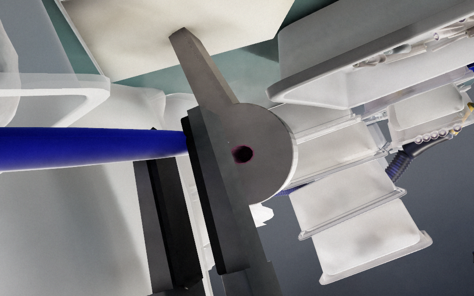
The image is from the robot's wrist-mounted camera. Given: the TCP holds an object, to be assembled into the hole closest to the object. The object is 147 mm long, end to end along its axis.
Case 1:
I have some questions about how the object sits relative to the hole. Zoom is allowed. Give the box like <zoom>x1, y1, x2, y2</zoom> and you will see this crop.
<zoom>200, 100, 300, 200</zoom>
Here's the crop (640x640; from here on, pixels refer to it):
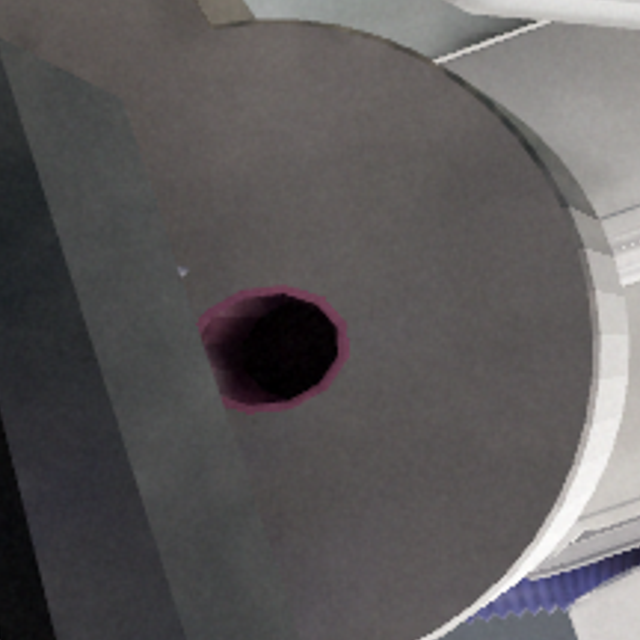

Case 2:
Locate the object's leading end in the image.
(182,271)

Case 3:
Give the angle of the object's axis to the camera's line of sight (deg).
20.6

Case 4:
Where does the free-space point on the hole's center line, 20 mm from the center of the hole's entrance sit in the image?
(199,350)

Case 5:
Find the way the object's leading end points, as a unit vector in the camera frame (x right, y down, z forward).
[0.33, -0.03, 0.94]

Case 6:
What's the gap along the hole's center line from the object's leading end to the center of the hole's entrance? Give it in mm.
Unclear from nearly end-on: about 13 to 33 mm. A side view would help.

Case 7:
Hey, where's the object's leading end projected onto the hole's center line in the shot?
(179,350)

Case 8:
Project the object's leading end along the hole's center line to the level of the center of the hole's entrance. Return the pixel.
(268,280)

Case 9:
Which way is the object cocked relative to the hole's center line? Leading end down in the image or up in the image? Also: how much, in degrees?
Hard to tell from this view: probably between 18.0° up and 23.0° down. I'd look again from closer, or from another side.

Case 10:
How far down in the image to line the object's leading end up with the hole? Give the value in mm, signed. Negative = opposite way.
4.9

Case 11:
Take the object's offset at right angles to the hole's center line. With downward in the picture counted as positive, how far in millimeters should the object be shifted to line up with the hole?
+4.9 mm

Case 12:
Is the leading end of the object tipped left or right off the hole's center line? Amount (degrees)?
Hard to tell from this view: probably between 7.0° left and 34.0° right. I'd look again from closer, or from another side.
